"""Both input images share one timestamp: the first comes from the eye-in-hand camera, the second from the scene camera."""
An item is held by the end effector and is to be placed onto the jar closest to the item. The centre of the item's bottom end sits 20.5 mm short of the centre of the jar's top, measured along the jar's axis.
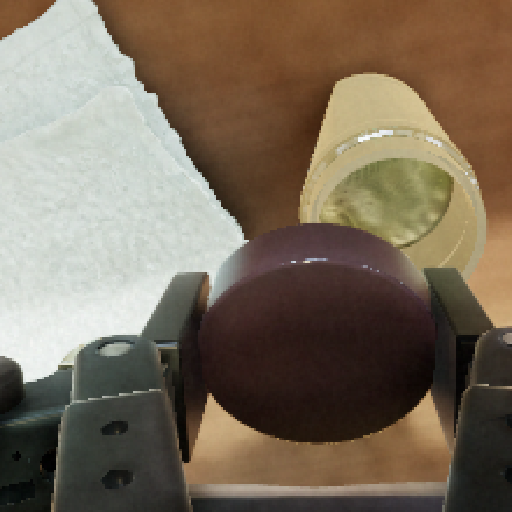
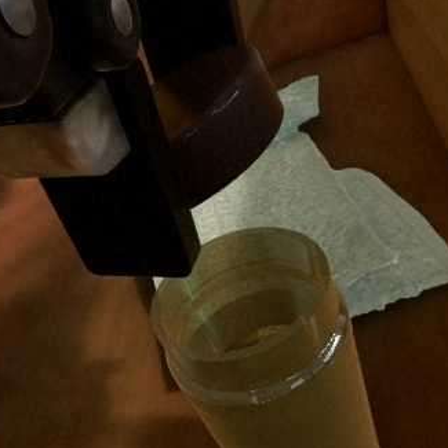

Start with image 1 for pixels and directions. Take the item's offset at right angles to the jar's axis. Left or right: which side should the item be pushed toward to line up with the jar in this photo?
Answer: right
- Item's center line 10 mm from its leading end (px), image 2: [161, 119]
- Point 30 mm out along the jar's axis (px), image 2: [183, 160]
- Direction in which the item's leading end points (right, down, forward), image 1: [0.03, -0.53, 0.85]
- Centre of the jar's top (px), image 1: [396, 235]
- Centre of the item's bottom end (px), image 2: [187, 160]
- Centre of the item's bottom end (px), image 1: [316, 319]
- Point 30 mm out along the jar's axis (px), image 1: [414, 297]
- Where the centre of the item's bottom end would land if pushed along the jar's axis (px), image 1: [316, 275]
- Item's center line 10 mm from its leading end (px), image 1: [317, 353]
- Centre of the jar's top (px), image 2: [235, 286]
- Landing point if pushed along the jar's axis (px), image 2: [217, 235]
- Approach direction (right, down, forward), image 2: [0.33, 0.68, 0.65]
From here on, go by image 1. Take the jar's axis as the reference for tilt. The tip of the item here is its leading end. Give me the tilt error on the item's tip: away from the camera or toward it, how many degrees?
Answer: Toward the camera, 11°
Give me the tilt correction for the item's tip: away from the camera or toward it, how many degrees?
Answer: Away from the camera, 11°
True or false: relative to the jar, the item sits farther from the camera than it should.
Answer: True
